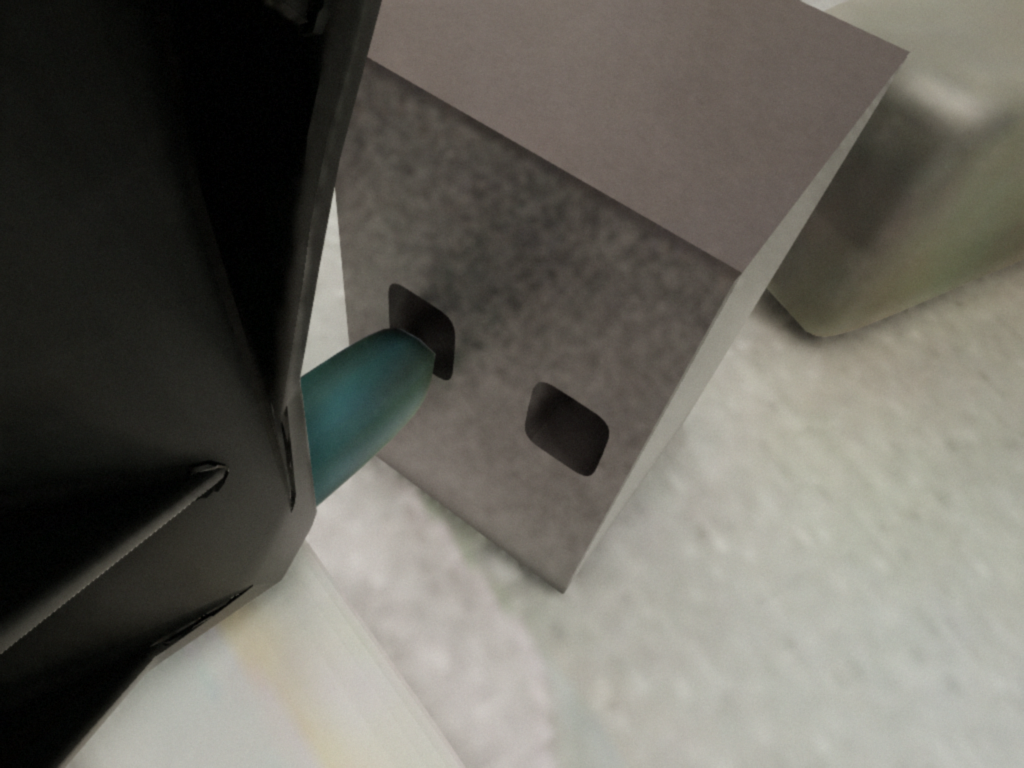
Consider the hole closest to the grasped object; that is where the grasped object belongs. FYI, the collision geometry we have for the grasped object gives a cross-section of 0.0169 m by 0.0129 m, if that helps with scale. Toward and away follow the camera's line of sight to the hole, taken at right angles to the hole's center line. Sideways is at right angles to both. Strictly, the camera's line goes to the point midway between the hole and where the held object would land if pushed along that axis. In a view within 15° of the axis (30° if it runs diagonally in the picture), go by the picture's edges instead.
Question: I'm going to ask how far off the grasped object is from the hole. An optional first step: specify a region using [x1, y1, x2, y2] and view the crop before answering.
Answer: [270, 160, 610, 500]
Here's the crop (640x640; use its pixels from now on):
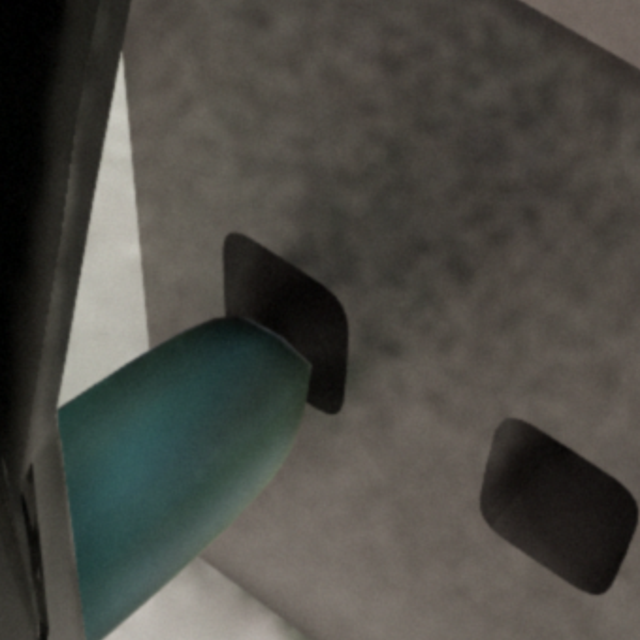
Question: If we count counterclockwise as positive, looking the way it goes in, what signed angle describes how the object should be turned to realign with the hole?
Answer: 4°
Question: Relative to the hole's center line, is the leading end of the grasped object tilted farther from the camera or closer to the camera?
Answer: Farther
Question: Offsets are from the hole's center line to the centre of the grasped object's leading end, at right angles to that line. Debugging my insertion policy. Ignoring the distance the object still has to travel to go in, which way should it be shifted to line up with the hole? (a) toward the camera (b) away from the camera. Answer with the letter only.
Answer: a
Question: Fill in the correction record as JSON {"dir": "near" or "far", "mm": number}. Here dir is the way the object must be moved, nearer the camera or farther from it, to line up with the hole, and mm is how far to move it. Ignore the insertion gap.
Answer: {"dir": "near", "mm": 5.4}
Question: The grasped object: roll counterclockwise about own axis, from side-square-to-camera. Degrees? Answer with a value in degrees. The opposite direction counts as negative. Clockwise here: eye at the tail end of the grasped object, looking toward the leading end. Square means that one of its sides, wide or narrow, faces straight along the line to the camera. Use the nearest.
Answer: +23
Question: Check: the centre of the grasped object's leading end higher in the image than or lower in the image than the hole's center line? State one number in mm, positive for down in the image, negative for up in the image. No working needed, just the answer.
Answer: +2.4
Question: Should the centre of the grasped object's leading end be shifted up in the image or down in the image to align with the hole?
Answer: Up
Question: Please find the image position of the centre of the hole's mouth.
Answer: (284, 327)
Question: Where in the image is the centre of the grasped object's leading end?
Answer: (277, 371)
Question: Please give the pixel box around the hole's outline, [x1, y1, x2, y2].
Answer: [222, 218, 353, 426]
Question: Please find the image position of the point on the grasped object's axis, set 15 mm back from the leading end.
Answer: (162, 462)
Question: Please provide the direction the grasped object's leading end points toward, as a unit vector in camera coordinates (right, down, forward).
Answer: [0.56, -0.52, 0.64]
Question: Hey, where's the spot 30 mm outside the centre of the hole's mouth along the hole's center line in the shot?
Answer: (29, 565)
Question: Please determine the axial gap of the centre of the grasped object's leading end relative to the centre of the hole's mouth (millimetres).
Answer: 0.6
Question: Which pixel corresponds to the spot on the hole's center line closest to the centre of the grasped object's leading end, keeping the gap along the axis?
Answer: (279, 331)
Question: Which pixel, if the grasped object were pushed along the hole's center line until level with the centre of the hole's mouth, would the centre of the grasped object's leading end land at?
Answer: (282, 367)
